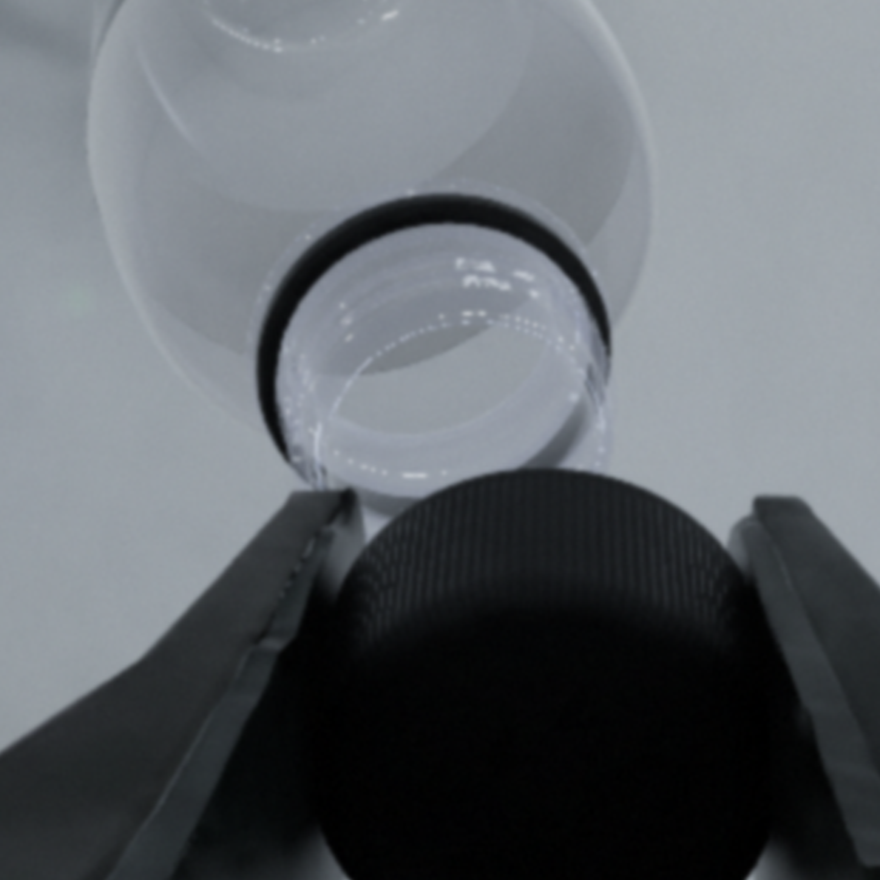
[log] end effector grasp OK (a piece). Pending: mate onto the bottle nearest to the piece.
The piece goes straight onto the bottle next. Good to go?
Not yet. Tilt the piece's back end 11° right and 3° to the far side, pivoting on its leading end. Move the piece 3.0 mm to the near side. Then push it straight on.
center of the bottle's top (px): (463, 451)
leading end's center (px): (545, 656)
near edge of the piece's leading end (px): (488, 471)
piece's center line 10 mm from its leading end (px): (544, 752)
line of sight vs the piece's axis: 36°
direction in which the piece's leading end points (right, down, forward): [0.04, -0.35, 0.94]
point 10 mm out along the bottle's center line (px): (485, 519)
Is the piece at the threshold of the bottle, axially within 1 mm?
no
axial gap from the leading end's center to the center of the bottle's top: 23.6 mm
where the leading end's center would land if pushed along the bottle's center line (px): (486, 477)
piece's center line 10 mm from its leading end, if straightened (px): (576, 751)
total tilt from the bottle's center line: 12°
